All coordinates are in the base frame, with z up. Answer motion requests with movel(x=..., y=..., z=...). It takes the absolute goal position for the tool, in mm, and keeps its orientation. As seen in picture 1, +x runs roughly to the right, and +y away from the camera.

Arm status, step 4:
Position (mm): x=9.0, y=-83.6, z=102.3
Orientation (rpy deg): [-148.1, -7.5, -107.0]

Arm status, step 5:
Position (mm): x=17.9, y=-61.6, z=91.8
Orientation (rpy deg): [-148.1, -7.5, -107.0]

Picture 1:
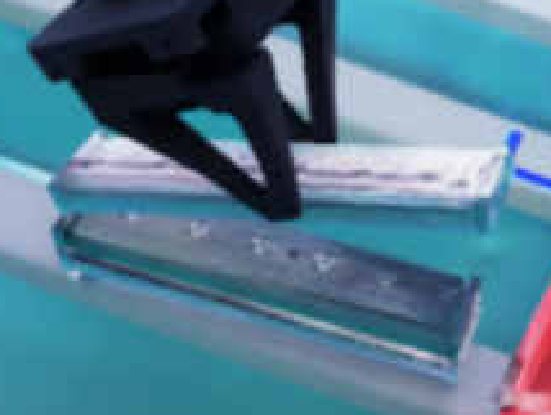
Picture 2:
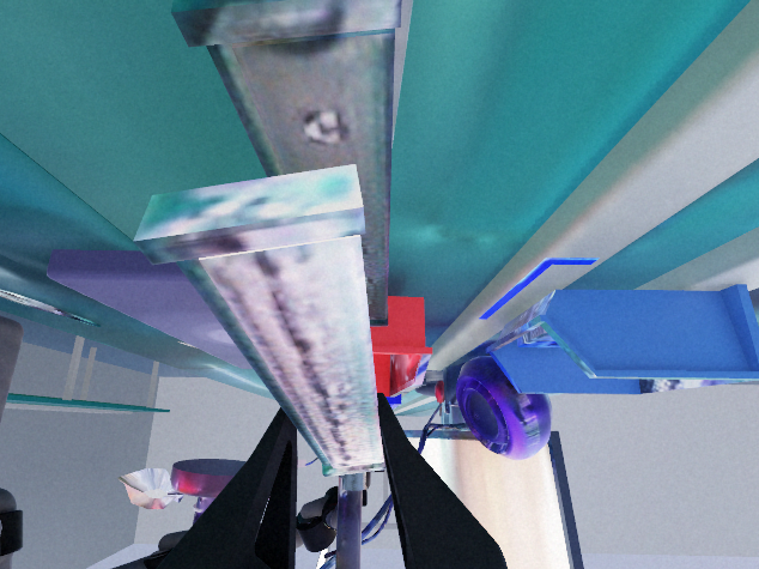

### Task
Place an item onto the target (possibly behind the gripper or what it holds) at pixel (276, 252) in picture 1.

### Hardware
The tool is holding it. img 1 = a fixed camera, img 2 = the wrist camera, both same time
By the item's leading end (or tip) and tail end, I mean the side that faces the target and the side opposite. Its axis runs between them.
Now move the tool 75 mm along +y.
movel(x=17.9, y=13.4, z=91.8)

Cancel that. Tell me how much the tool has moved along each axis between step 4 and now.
x=8.9, y=22.0, z=-10.5
